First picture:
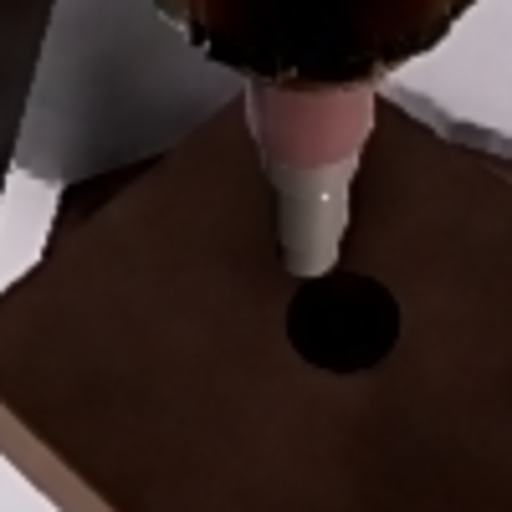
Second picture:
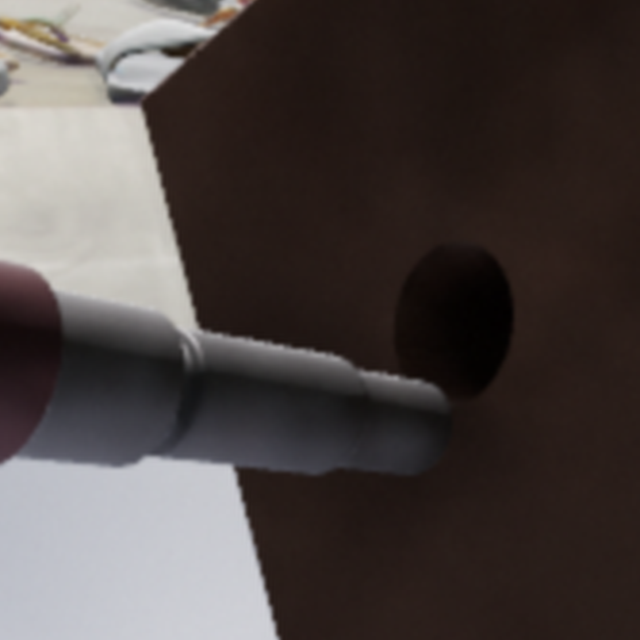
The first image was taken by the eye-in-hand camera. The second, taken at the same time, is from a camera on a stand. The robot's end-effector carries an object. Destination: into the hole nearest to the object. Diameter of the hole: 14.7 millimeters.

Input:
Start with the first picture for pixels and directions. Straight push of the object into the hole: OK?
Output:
Not yet. Tilt the object's back end 4° away from the viewer, pivoting on its leading end. Shift the object 4.7 mm to the right and 8.4 mm toward the viewer. Then guide it straight in.
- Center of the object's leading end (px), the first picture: (307, 252)
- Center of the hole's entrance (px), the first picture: (343, 320)
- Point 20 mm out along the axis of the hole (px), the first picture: (345, 238)
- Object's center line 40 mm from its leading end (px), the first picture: (311, 81)
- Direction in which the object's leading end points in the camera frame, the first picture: [0.04, 0.65, 0.76]
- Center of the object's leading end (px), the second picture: (425, 429)
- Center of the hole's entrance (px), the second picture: (452, 323)
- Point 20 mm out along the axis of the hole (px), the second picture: (232, 295)
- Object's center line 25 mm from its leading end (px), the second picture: (127, 386)
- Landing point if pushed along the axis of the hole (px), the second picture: (456, 431)
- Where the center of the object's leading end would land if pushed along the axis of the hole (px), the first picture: (307, 265)
